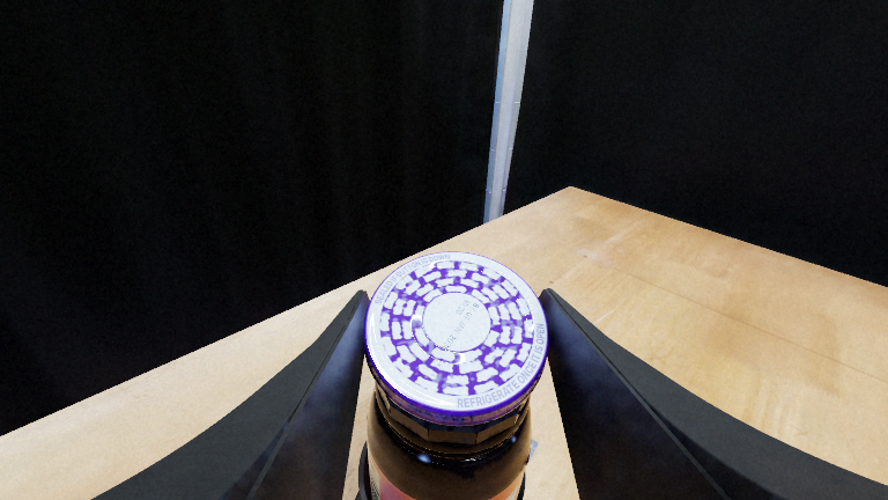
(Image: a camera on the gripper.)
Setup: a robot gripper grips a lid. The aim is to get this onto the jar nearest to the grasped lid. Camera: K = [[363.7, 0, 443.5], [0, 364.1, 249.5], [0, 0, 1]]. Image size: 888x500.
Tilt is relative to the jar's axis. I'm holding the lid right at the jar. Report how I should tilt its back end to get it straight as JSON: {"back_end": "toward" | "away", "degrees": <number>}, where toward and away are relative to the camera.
{"back_end": "away", "degrees": 17}
